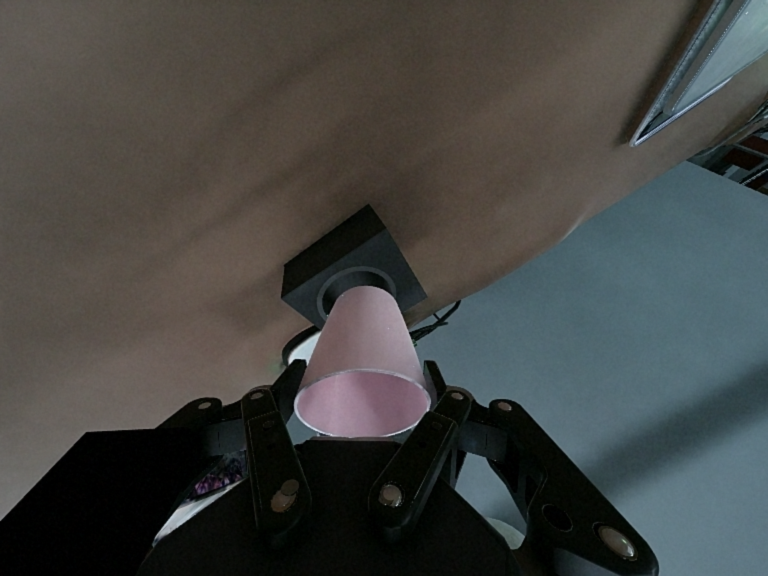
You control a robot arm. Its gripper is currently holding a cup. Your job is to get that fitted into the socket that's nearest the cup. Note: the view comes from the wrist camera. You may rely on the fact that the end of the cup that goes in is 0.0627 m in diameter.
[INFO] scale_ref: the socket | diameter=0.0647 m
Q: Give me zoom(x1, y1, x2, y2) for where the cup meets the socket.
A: zoom(240, 200, 480, 440)
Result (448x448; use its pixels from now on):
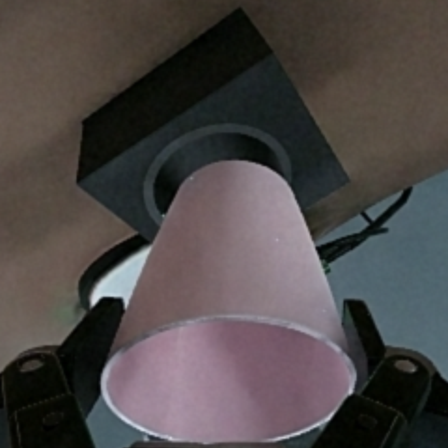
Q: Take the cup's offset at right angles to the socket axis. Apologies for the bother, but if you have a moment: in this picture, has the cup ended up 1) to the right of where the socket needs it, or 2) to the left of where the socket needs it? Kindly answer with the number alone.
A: 1
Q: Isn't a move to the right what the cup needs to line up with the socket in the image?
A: No
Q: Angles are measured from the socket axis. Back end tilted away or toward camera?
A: toward
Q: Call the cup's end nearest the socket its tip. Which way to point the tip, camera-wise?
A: Toward the camera.
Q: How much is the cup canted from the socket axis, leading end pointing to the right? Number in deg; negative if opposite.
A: +13
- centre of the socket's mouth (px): (220, 188)
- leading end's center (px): (235, 205)
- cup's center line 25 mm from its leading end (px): (234, 246)
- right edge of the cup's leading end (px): (293, 196)
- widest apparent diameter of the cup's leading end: 117 px
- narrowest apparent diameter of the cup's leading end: 88 px
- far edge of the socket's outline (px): (234, 232)
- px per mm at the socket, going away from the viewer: 1.5
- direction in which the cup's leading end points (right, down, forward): [-0.05, -0.59, 0.81]
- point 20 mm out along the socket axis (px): (228, 215)
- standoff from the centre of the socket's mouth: 18 mm
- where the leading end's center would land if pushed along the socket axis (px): (227, 181)
